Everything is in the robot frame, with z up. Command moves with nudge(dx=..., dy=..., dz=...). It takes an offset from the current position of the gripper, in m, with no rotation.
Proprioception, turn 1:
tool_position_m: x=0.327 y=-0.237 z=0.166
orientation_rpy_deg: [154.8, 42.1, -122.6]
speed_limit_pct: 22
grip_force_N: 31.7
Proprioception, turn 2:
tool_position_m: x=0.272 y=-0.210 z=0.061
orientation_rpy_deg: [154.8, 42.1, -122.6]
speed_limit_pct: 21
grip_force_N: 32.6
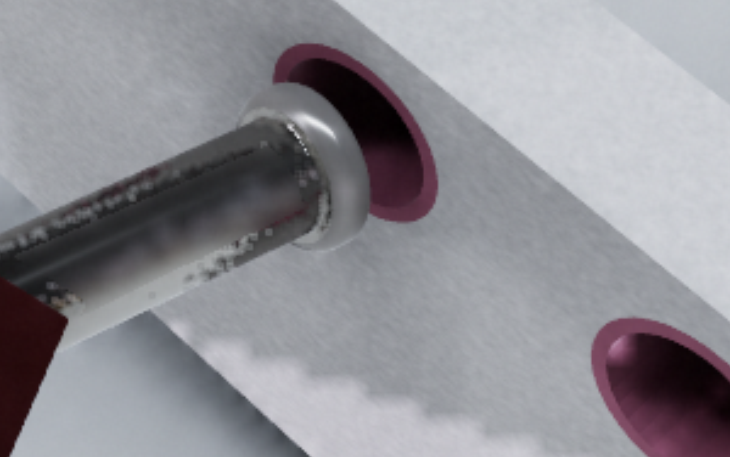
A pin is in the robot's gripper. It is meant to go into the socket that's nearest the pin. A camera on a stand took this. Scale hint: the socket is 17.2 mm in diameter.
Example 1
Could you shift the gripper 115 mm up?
nudge(dx=0.000, dy=0.000, dz=0.115)

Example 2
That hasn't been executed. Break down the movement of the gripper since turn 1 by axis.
x=-0.055 y=0.027 z=-0.105
